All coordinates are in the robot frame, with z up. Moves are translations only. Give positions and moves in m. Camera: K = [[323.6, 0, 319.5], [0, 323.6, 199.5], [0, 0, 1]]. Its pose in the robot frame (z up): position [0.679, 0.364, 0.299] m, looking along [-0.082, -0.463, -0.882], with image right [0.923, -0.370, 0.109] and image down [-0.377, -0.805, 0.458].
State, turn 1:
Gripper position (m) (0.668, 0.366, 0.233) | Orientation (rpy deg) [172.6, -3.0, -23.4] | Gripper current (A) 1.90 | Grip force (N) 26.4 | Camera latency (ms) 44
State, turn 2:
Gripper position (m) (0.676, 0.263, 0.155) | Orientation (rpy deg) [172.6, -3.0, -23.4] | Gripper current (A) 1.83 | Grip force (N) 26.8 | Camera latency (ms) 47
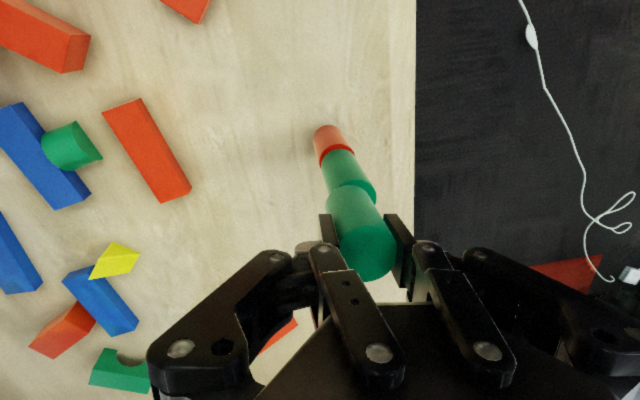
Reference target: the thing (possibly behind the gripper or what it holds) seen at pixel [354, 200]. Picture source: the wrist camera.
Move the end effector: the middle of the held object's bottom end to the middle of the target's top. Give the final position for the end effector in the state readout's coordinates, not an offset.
(0.681, 0.263, 0.151)
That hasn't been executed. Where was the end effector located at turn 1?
(0.668, 0.366, 0.233)
